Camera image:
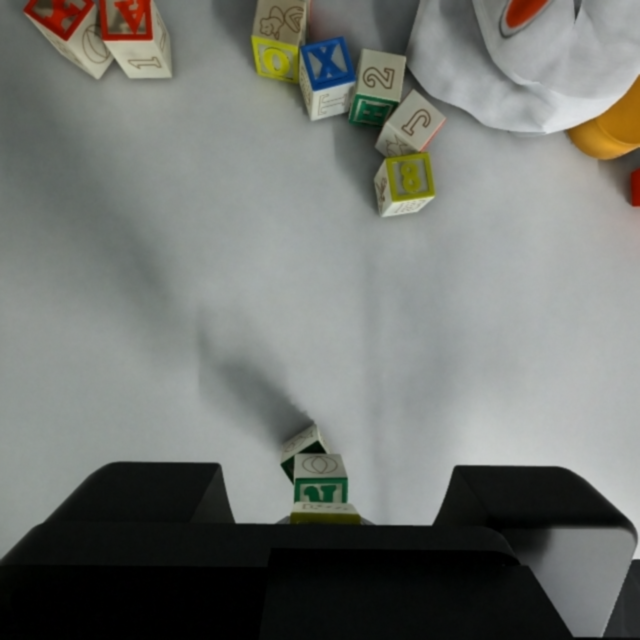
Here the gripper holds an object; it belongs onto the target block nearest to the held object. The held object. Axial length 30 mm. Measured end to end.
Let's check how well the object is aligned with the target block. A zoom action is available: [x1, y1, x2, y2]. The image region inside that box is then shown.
[240, 460, 400, 620]
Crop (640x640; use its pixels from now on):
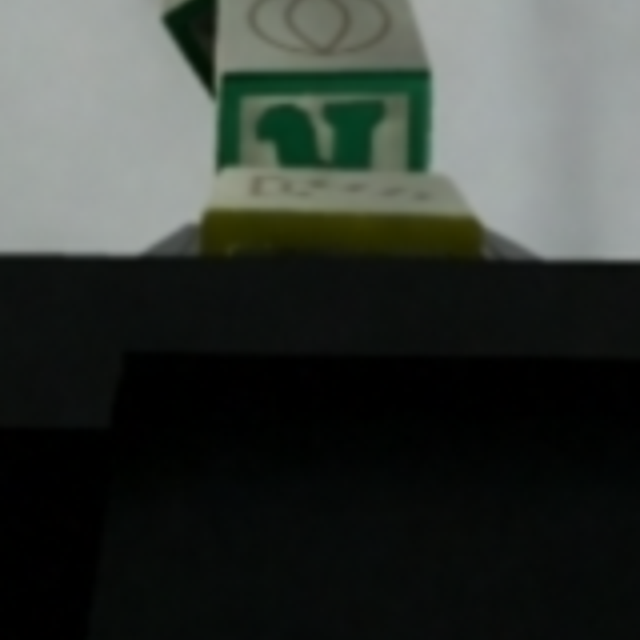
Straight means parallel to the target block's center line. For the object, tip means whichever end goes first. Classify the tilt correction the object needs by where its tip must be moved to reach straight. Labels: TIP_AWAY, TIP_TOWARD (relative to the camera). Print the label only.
TIP_TOWARD
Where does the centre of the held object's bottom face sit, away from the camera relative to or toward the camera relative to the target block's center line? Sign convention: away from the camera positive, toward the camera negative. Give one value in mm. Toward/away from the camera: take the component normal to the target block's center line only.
4
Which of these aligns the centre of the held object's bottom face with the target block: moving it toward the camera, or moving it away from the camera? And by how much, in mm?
4 mm toward
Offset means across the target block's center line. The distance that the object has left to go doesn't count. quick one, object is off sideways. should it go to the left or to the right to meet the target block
to the right
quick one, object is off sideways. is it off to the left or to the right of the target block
to the left
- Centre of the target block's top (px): [323, 179]
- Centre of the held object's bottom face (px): [332, 310]
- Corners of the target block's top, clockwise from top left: [216, 72], [436, 70], [429, 284], [210, 289]
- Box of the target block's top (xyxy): [210, 70, 436, 289]
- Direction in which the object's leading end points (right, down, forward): [-0.01, 0.40, 0.91]
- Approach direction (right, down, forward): [-0.07, -0.02, 1.00]
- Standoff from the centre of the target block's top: 19 mm
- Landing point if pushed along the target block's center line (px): [321, 209]
